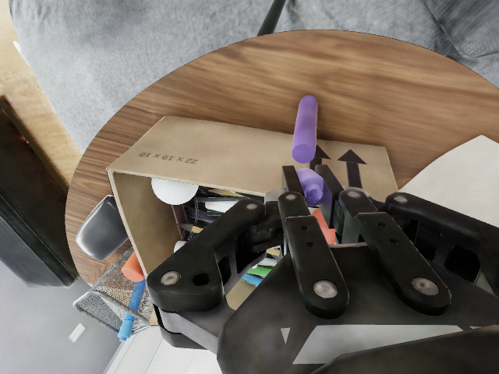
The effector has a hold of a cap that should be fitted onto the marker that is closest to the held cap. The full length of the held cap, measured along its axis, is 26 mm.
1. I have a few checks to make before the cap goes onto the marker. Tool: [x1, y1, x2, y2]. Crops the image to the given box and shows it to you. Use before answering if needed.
[240, 110, 370, 240]
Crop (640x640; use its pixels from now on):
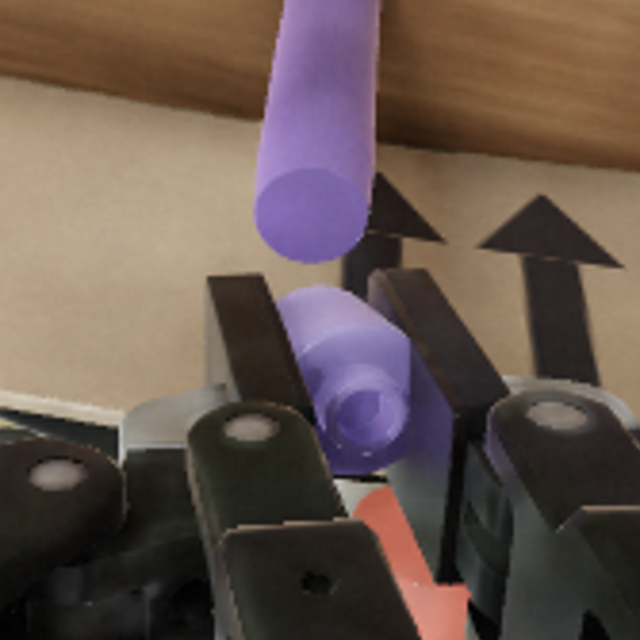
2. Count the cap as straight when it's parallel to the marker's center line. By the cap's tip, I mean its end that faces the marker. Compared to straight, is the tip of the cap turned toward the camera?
No
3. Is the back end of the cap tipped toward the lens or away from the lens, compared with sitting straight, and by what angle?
Toward the lens, 19.4°
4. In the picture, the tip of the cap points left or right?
left
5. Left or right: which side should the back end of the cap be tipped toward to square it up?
Left
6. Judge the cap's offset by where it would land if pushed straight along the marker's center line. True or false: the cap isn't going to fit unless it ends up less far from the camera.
True
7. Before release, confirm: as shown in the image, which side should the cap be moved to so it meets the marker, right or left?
Left
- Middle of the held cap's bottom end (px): (315, 345)
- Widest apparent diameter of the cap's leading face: 129 px
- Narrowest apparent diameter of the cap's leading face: 118 px
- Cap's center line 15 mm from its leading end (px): (340, 385)
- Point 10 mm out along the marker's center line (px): (304, 255)
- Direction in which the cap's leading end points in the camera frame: [-0.01, -0.33, 0.94]
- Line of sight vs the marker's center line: 30.9°
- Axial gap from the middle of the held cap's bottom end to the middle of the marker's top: 2.63 cm
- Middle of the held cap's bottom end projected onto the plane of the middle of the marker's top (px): (329, 234)
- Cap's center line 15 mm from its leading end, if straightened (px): (306, 420)
